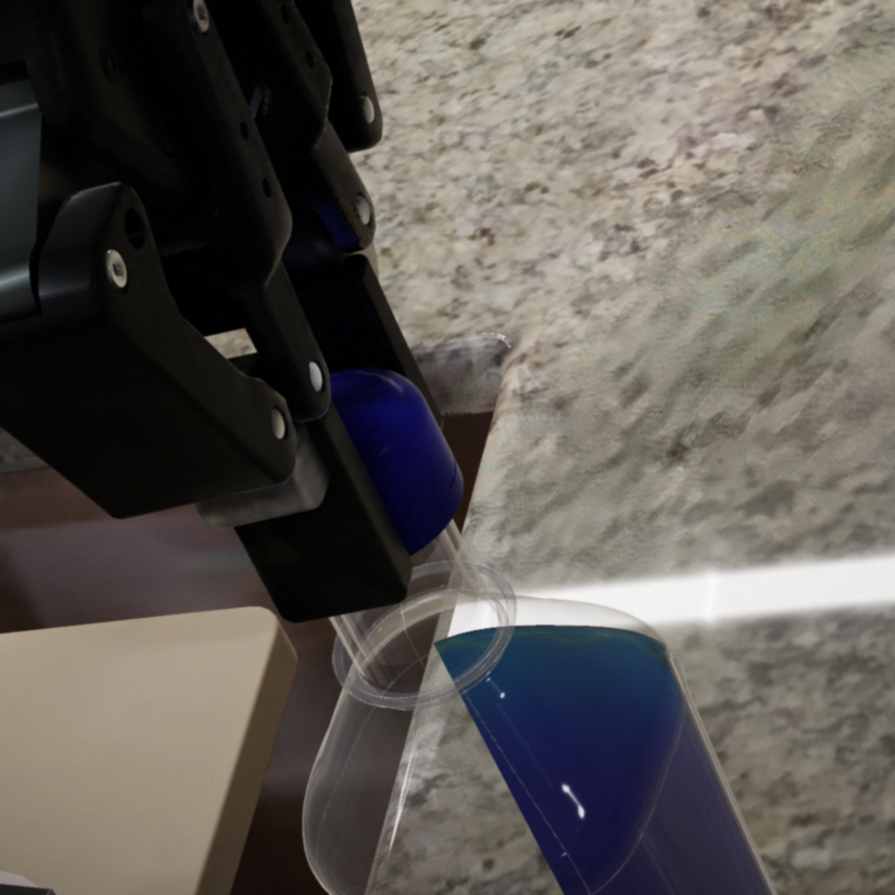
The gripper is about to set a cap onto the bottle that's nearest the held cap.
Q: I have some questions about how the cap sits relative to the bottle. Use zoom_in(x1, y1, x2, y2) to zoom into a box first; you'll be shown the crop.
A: zoom_in(230, 320, 520, 610)
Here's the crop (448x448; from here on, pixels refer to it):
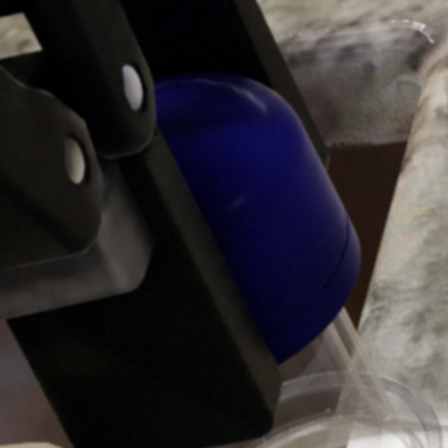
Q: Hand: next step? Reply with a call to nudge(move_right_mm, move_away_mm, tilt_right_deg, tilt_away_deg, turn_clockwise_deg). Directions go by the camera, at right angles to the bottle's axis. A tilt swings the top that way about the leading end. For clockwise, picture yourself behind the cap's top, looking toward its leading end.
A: nudge(-1.7, 1.3, -1, -3, 0)
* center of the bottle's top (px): x=229, y=346
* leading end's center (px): x=222, y=297
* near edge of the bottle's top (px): x=264, y=416
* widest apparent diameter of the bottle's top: 242 px
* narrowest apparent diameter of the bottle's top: 151 px
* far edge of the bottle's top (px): x=195, y=279
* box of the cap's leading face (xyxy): [85, 200, 362, 400]
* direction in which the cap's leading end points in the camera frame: [0.34, 0.75, 0.57]
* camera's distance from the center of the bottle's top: 47.3 cm
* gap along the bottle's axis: 7.2 mm
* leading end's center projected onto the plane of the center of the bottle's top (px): x=247, y=346
